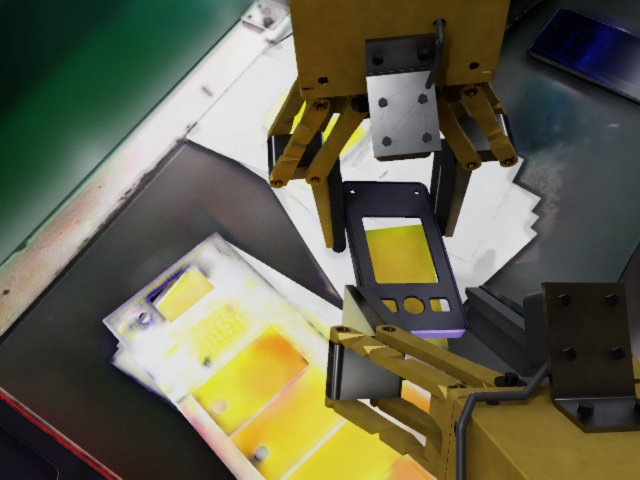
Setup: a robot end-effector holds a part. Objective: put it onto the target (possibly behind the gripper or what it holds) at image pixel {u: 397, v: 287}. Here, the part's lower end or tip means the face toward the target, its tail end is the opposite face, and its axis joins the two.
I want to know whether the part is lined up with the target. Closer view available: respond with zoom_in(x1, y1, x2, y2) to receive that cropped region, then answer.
zoom_in(240, 70, 530, 360)
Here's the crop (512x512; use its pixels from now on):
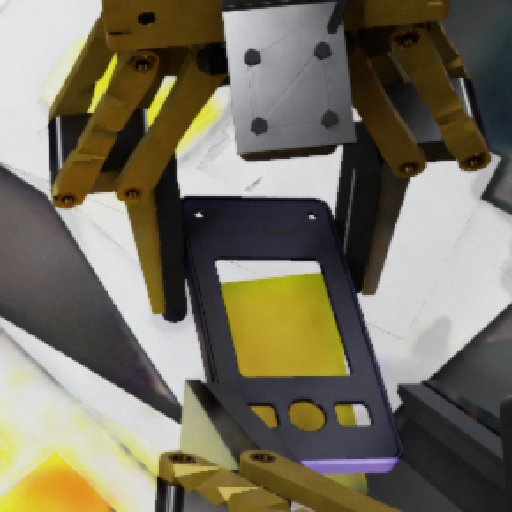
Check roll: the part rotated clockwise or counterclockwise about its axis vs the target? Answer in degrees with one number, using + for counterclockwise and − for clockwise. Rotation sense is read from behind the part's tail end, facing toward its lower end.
2.7
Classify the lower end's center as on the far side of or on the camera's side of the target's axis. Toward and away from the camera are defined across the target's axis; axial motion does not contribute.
Far side
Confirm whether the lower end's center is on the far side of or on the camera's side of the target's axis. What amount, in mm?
Far side, 7.6 mm
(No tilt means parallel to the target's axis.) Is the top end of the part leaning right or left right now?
Right
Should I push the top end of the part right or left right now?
Left
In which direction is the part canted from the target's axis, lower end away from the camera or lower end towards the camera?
Towards
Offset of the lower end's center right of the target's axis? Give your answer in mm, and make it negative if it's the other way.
-0.4
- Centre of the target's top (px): [277, 384]
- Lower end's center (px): [278, 331]
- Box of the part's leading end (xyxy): [170, 206, 401, 478]
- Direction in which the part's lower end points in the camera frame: [-0.17, 0.64, 0.75]
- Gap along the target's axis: 21.5 mm
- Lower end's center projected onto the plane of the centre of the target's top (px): [277, 363]
